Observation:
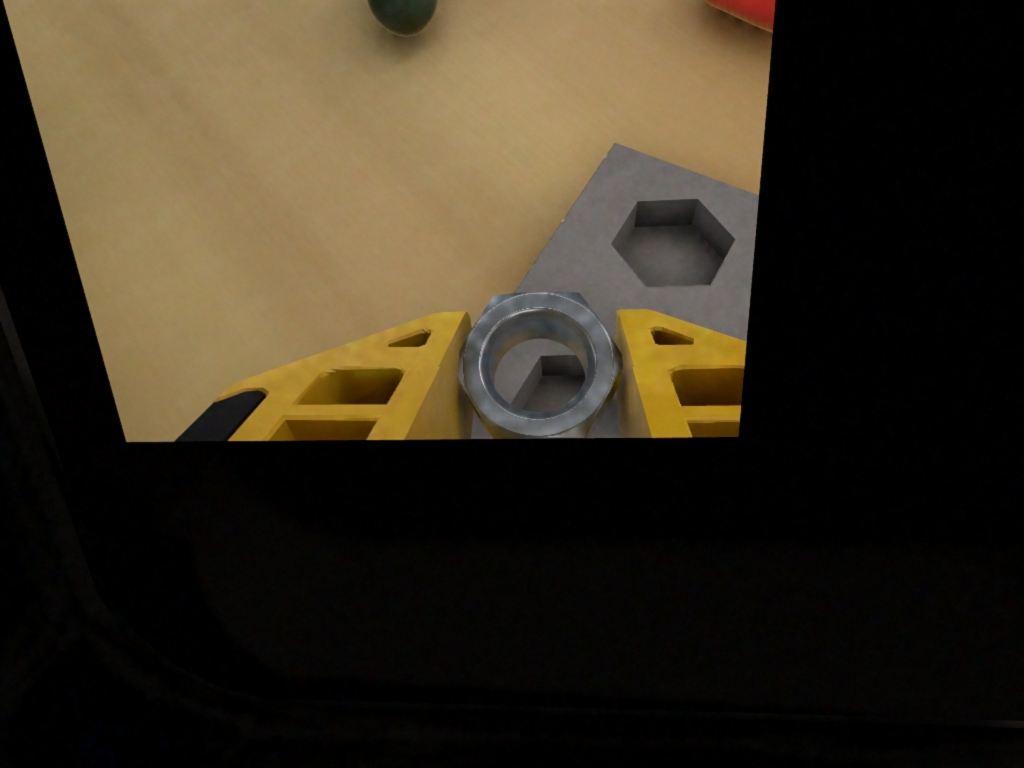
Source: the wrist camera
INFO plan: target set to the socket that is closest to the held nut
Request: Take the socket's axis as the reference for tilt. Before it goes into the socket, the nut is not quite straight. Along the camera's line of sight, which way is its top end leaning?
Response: Toward the camera
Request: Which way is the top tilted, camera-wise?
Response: Toward the camera.
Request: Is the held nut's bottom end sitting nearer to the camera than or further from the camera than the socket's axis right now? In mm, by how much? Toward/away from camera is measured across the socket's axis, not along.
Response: nearer, 9 mm
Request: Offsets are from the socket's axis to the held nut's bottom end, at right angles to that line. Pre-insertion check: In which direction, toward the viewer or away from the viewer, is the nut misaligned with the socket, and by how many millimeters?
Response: Toward the viewer, 9 mm
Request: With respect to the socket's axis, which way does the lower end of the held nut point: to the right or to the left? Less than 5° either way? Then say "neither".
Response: neither
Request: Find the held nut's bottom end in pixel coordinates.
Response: (540, 384)
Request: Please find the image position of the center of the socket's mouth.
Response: (575, 406)
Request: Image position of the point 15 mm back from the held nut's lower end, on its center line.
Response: (536, 354)
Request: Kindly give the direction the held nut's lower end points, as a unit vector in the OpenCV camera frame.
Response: [0.07, 0.28, 0.96]
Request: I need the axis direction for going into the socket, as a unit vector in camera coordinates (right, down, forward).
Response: [0.07, 0.44, 0.90]
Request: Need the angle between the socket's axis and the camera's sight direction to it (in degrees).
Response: 24.0°
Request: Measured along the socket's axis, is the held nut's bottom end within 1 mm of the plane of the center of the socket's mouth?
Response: no
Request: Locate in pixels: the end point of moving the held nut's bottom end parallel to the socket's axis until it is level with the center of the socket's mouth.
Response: (545, 449)
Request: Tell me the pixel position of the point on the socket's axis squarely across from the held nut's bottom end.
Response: (577, 333)
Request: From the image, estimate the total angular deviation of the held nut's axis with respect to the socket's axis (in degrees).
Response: 9.6°
